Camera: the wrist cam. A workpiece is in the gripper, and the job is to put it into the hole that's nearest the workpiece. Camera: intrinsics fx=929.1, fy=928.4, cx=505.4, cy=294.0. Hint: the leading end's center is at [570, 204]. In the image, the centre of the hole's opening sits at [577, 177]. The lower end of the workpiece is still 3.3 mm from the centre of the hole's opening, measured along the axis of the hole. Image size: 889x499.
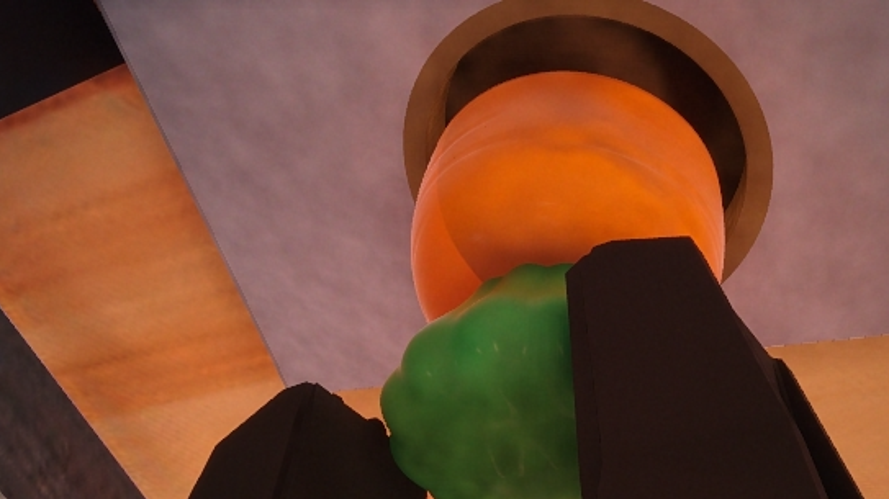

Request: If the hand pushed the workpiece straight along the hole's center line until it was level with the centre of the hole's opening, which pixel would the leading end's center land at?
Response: [573, 193]
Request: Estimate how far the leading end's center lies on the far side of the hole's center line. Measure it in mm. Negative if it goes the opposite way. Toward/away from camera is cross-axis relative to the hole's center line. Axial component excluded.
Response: +2.3
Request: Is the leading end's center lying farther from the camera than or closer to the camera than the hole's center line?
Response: Farther
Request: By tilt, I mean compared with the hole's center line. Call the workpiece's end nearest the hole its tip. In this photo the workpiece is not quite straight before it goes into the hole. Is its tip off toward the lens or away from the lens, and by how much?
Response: Toward the lens, 4°
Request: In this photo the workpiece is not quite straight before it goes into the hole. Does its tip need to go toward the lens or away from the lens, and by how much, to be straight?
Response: Away from the lens, 4°
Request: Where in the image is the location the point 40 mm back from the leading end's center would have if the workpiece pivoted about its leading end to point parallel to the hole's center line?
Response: [504, 402]
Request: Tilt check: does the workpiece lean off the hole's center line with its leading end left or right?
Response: Left
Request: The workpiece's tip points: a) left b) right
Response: a
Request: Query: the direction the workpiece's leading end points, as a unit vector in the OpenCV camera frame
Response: [0.13, -0.61, 0.78]
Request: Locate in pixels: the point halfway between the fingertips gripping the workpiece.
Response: [520, 380]
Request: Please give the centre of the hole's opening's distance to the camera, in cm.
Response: 12.1 cm
